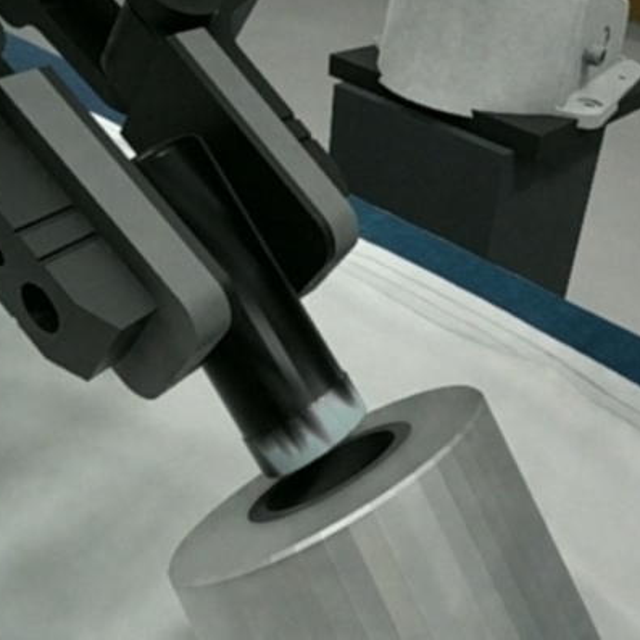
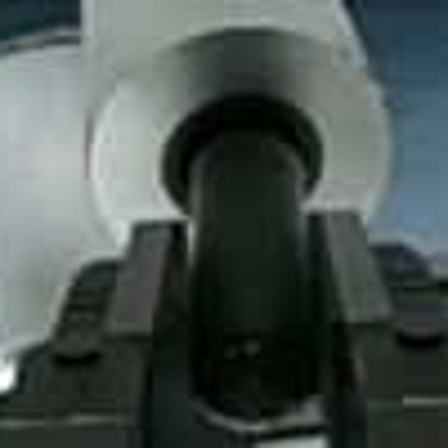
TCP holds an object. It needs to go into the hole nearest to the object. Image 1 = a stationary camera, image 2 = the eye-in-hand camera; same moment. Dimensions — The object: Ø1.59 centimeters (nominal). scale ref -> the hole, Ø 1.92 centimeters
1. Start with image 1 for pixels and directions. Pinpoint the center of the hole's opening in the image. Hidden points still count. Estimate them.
(331, 468)

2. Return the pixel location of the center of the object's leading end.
(316, 441)

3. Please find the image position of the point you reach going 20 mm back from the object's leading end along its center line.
(241, 315)

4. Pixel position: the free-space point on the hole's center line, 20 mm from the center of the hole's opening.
(267, 335)

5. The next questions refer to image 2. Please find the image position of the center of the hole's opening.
(242, 165)

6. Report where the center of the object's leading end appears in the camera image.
(247, 177)

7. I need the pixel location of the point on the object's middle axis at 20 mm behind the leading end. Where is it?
(250, 260)

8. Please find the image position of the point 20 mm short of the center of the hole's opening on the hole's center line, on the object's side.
(260, 244)

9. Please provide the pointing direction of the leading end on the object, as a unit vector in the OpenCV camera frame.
[-0.01, -0.54, 0.84]

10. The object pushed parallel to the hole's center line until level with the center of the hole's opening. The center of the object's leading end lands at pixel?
(243, 162)

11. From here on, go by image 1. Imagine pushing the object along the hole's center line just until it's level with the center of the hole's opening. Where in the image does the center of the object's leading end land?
(329, 468)

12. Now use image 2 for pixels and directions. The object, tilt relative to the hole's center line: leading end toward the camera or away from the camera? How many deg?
1 degree away

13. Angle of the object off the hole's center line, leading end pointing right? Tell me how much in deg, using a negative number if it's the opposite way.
6
